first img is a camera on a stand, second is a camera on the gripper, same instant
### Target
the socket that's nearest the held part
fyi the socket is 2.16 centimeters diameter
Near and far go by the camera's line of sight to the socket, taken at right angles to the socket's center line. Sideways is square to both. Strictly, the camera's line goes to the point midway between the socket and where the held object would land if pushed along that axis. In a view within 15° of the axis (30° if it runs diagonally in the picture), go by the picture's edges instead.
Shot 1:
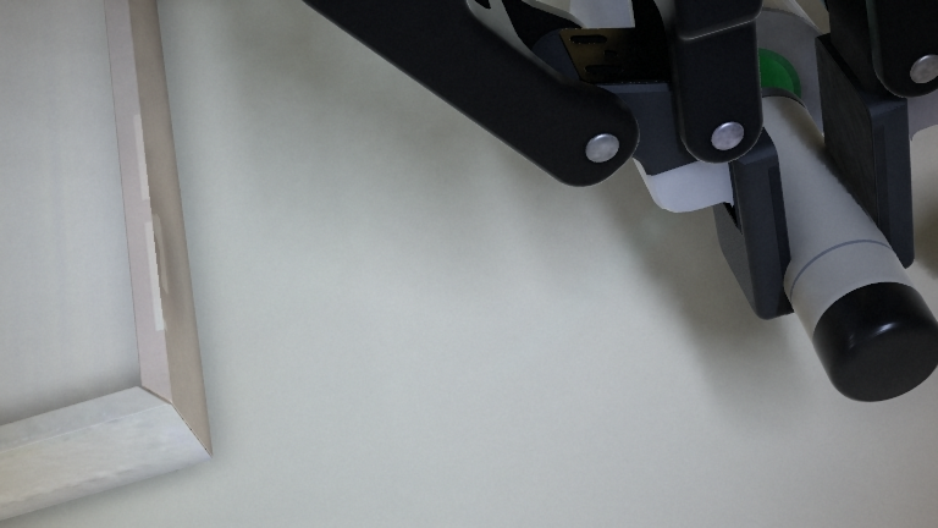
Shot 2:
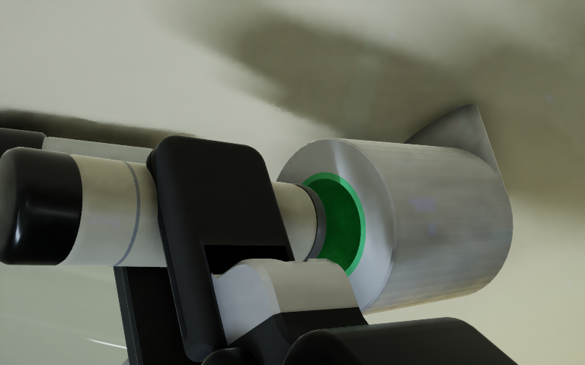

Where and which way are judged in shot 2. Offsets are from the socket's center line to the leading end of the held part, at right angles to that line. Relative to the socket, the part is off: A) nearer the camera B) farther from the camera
B
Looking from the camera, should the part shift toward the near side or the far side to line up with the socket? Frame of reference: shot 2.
Near side
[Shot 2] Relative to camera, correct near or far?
Near
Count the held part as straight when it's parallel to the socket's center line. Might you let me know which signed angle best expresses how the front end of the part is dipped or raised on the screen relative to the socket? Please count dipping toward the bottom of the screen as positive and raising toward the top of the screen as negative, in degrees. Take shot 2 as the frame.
+5.3°
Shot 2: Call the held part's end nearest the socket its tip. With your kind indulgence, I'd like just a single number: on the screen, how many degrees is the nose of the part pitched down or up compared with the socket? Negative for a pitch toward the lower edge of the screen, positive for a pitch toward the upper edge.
-5.3°
